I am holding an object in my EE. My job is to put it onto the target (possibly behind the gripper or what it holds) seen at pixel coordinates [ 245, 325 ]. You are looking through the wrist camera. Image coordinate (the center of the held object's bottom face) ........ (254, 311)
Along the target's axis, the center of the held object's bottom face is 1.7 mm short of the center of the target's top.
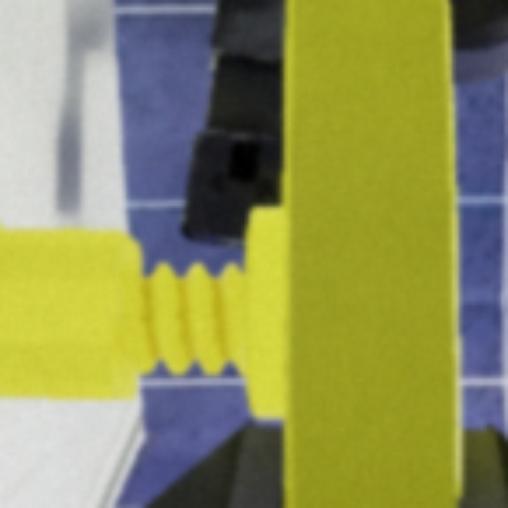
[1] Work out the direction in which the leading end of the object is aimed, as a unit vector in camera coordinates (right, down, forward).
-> [-1.00, 0.01, 0.10]
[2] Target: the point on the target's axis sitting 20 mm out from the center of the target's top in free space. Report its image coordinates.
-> (347, 327)
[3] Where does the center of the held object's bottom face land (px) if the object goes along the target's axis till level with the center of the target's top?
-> (245, 311)
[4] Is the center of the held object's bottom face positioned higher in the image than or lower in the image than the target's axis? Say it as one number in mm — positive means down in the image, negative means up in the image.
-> -2.8
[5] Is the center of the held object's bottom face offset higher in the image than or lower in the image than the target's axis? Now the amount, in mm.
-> Higher, 2.8 mm
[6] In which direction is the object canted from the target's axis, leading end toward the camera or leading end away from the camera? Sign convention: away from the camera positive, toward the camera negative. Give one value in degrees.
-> 2
